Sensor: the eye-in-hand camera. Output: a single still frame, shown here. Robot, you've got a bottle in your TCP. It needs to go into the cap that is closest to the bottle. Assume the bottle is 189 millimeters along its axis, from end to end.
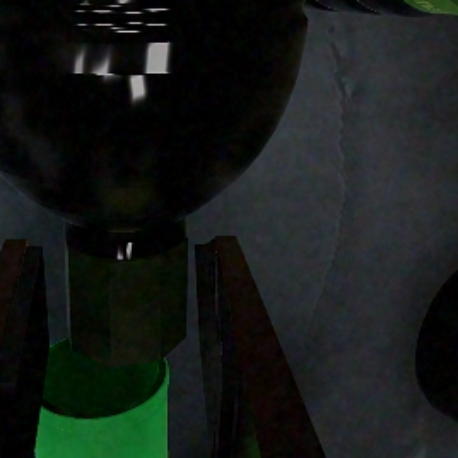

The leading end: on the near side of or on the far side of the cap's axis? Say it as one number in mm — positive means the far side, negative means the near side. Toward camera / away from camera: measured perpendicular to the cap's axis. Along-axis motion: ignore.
-2.9

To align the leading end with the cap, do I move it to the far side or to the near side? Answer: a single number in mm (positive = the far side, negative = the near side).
2.9

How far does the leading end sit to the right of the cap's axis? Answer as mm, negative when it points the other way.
6.5
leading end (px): (125, 330)
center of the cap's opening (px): (97, 370)
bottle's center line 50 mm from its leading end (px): (122, 92)
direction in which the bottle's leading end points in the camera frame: [0.00, 0.97, 0.26]
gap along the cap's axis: 10.9 mm
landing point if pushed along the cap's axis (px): (128, 376)
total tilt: 2°
